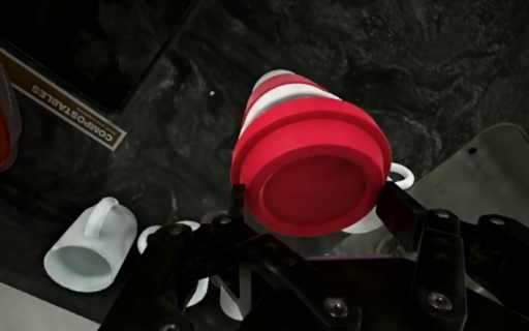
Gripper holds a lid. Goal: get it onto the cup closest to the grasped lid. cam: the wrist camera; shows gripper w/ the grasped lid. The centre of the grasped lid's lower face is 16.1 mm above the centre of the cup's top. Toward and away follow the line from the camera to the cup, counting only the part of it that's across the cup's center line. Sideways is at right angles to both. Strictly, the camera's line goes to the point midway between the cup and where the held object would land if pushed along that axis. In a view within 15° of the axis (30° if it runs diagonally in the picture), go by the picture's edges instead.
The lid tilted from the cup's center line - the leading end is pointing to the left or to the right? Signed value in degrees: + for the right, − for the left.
6
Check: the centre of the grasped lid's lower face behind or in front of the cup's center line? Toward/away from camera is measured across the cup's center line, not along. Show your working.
Leading end at [306, 163], cup at [301, 156]
Gap along the axis ≈ 16.1 mm
Pushed straight on, it lands at [302, 153]
Its miss has a component of 2.6 px toward the viewer
Scale that way ≈ 1.29 px/mm
Offset = 2.6 / 1.29 = 2.0 mm
=> In front
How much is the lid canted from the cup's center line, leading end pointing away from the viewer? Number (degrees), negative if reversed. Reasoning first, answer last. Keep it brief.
If it were straight, the lid would be seen about 29° from end-on
It's seen about 43° from end-on
Its back end leans 43 - 29 = 14° away from the viewer, so its leading end points toward the viewer
=> -14
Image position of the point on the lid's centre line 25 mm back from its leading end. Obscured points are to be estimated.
[313, 192]
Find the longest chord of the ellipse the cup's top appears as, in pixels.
131 px
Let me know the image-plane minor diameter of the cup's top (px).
115 px
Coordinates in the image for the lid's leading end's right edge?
[381, 139]
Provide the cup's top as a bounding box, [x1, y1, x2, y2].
[237, 91, 365, 208]
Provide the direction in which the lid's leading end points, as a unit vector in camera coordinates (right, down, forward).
[-0.04, -0.66, 0.75]
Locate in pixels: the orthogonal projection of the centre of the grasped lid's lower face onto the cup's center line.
[306, 166]
